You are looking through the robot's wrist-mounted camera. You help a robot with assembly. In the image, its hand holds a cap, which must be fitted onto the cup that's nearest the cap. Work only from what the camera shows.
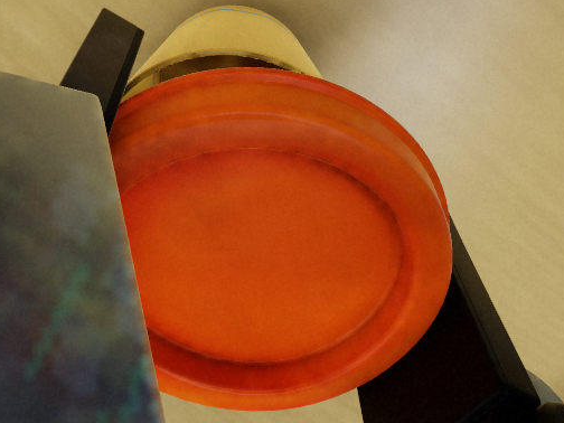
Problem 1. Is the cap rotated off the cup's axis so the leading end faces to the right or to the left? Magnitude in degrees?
Right, 3.1°

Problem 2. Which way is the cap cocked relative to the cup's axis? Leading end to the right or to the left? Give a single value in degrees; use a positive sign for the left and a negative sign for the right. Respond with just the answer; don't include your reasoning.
-3.1

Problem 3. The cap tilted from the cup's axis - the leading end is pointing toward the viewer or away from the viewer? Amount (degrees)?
Toward, 11.5°

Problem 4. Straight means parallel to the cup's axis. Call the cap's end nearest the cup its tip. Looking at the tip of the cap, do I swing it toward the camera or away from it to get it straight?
Away

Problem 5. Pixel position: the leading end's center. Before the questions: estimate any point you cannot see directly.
(249, 242)

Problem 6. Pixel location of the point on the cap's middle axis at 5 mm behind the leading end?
(250, 270)

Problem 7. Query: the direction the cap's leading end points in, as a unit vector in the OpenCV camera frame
[-0.02, -0.50, 0.86]

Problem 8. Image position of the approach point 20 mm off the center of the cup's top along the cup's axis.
(235, 259)

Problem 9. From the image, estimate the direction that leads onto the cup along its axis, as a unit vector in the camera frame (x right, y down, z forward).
[-0.06, -0.31, 0.95]

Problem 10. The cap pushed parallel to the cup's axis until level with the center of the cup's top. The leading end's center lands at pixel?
(241, 188)
